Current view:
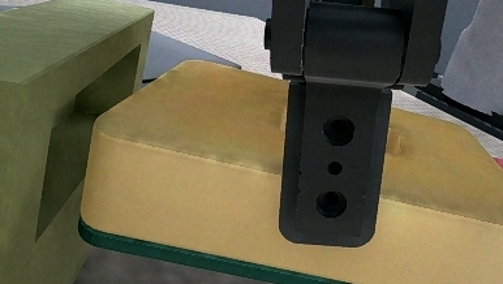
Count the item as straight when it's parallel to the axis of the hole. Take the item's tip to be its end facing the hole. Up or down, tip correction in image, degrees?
Down 5°
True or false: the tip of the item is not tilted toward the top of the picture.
False
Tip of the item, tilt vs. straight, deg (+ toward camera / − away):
-10°
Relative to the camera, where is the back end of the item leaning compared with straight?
Toward the camera
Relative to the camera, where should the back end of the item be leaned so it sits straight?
Away from the camera
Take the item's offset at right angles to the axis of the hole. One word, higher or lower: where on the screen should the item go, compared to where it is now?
higher
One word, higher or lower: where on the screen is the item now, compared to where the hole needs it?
lower
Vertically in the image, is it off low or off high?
Low
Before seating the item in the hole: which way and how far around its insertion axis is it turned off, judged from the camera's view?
counterclockwise 2°
